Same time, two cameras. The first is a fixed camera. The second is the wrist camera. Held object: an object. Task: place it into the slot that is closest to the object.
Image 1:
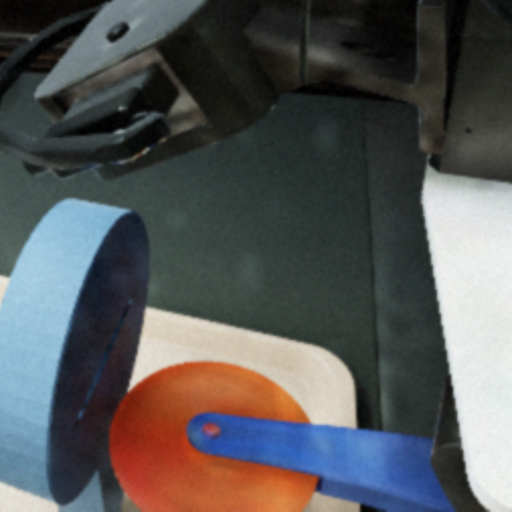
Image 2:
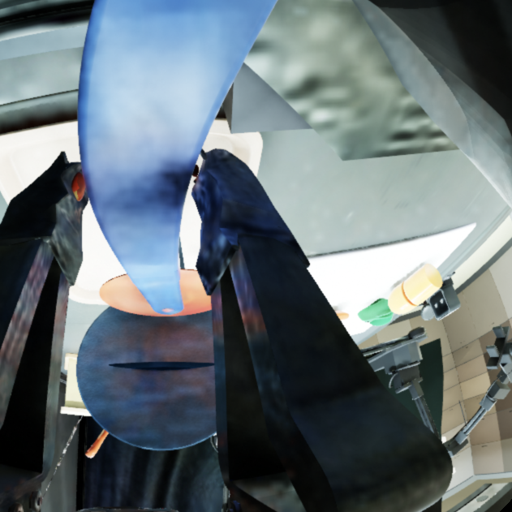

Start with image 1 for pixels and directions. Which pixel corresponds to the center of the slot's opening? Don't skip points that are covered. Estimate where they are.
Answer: (106, 355)
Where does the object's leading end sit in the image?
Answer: (114, 414)
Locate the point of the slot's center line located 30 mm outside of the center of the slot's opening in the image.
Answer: (209, 385)
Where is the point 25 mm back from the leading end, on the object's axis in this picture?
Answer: (194, 438)
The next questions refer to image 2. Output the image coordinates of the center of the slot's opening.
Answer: (163, 366)
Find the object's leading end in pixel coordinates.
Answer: (166, 315)
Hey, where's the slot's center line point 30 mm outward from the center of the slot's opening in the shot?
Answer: (164, 353)
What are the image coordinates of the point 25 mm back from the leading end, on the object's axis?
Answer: (167, 299)
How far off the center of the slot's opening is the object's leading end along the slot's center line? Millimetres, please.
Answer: 2.1 mm
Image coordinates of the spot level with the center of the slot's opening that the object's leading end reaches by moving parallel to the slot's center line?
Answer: (166, 317)
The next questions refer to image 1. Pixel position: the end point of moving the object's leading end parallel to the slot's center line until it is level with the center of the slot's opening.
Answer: (108, 412)
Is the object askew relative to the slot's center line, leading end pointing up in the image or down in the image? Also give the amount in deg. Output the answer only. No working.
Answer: 1 degree down
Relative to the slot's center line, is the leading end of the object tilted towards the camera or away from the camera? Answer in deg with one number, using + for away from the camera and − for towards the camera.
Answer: 2
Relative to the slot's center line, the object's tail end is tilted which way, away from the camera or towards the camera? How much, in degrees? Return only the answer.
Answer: 2 degrees towards
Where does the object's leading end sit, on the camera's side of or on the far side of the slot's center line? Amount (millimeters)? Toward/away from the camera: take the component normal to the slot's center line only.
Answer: 21.2 mm to the far side
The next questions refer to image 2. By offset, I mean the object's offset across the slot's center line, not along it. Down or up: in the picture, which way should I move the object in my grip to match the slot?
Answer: down
